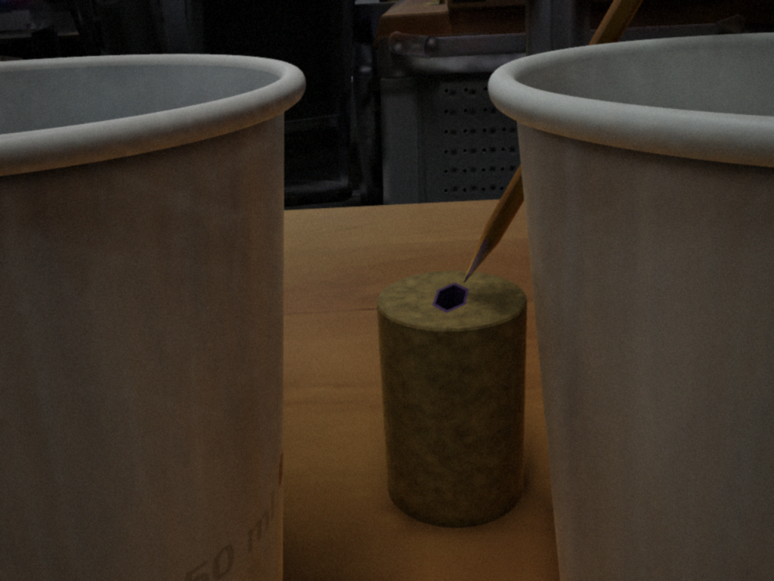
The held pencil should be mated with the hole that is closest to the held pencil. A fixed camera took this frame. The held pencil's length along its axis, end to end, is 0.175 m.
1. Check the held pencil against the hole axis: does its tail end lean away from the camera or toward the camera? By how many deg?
17 deg toward
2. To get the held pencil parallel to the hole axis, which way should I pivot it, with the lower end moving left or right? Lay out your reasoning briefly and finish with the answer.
Lower end at (463, 282)
50 mm back along its center line: (571, 97)
If it were straight, that would be at (461, 58)
The difference has a component of 105.7 px right
At about 5.05 px/mm, that's 105.7 / 5.05 = 20.9 mm
Its tail end leans asin(20.9 / 50) = 25° that way, so its lower end points left
Final answer: right
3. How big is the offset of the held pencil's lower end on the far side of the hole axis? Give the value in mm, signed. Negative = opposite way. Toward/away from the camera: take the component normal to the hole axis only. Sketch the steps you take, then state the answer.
Lower end at (463, 282), hole at (451, 297)
Gap along the axis ≈ 3.5 mm
Pushed straight in, it lands at (464, 296)
Its miss has a component of 0.8 px away from the camera
Scale that way ≈ 1.66 px/mm
Offset = 0.8 / 1.66 = 0.5 mm
Final answer: 0.5
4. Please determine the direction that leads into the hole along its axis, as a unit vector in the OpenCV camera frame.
[0.05, 0.92, 0.38]
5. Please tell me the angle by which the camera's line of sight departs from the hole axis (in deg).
67
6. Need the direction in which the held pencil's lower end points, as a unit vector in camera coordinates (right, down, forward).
[-0.35, 0.71, 0.62]
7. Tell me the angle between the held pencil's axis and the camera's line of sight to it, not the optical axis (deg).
55
